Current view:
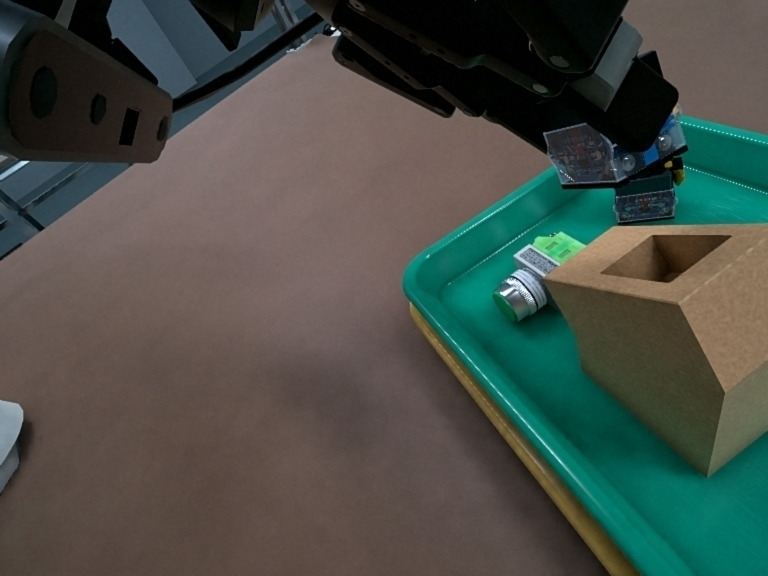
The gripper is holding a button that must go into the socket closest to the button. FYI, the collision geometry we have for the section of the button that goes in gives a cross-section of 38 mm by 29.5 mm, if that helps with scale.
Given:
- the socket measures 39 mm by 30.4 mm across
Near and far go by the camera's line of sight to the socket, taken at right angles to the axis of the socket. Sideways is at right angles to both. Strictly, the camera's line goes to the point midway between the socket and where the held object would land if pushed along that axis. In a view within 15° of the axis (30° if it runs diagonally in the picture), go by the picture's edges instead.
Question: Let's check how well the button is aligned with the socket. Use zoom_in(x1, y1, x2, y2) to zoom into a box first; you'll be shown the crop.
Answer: zoom_in(508, 80, 768, 340)
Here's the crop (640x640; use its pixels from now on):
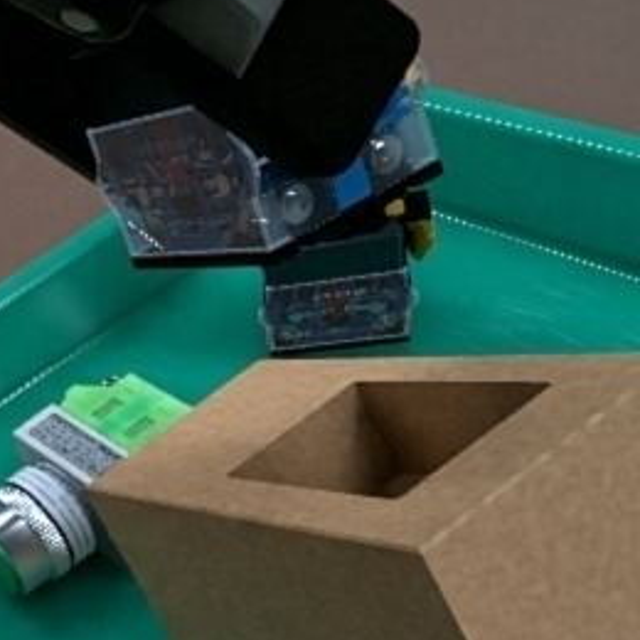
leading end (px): [276, 226]
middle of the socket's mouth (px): [373, 434]
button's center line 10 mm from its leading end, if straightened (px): [247, 170]
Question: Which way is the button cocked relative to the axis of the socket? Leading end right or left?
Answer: left
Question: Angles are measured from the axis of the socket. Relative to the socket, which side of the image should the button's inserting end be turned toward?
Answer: Right
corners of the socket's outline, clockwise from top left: [223, 476], [354, 380], [556, 381], [396, 500]
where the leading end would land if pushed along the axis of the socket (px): [380, 428]
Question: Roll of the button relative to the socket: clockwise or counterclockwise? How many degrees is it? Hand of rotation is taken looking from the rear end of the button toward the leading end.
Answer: clockwise, 1°
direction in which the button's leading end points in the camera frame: [0.44, 0.86, 0.27]
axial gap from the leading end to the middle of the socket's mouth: 38 mm
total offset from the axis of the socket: 2 mm
